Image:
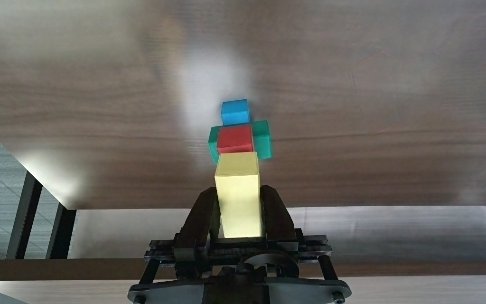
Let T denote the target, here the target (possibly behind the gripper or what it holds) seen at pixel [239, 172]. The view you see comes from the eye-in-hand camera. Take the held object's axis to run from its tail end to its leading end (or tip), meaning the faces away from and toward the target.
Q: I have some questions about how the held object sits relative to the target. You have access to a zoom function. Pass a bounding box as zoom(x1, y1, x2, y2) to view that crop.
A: zoom(170, 110, 300, 240)
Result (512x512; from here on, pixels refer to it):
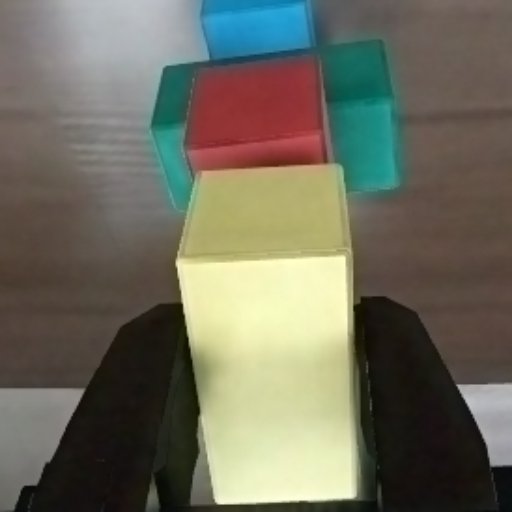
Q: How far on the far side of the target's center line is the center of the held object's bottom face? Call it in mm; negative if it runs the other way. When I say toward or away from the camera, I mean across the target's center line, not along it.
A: 0.0
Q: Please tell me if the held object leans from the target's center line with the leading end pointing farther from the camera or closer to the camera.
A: farther
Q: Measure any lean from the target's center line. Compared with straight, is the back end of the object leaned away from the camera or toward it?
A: Toward the camera
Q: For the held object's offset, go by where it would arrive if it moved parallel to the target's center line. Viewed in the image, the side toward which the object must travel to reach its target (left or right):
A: Left
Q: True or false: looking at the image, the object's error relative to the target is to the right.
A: True
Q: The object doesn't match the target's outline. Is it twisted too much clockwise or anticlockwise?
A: clockwise
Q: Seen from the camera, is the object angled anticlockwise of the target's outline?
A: No
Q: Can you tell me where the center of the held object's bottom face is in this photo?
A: x=278, y=292
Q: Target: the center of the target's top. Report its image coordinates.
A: x=275, y=245
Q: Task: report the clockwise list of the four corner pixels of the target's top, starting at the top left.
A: x=178, y=147, x=325, y=129, x=353, y=325, x=236, y=336
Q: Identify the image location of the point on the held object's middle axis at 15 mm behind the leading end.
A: x=277, y=342
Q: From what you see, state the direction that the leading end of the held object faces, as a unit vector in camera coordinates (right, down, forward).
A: [-0.01, -0.50, 0.87]
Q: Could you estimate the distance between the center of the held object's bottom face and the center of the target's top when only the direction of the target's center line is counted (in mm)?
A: 13.5
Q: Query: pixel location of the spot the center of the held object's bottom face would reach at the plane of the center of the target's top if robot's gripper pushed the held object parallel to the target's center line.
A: x=278, y=245
